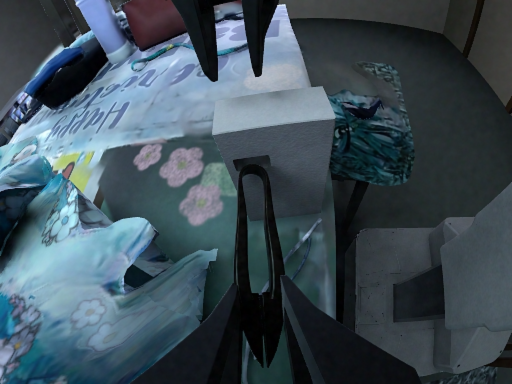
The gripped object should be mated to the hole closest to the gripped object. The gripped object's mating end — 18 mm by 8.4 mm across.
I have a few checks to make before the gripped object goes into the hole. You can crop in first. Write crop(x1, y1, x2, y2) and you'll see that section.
crop(180, 110, 360, 290)
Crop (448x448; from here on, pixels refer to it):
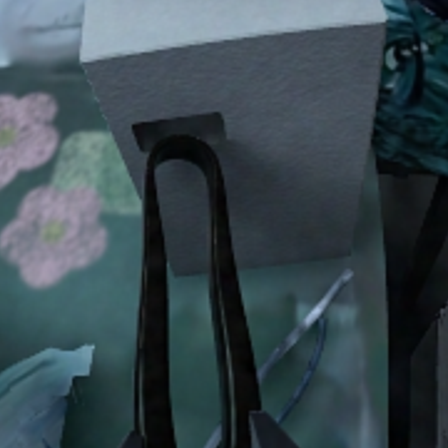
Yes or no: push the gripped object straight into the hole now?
No. Swing the gripped object's back end 2.5° closer to the camera, pivoting on its leading end. Turn it 17.8° counterclockwise, as seen from its back end. Then push it straight in.
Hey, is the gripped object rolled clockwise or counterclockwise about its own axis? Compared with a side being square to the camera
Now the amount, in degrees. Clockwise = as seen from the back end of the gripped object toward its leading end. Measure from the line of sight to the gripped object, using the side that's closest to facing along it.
clockwise, 10.4°
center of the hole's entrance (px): (179, 133)
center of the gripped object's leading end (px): (179, 143)
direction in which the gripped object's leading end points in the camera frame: [-0.06, -0.87, 0.48]
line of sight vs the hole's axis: 51.8°
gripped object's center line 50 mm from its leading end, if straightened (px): (190, 355)
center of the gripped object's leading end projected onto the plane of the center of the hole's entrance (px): (179, 133)
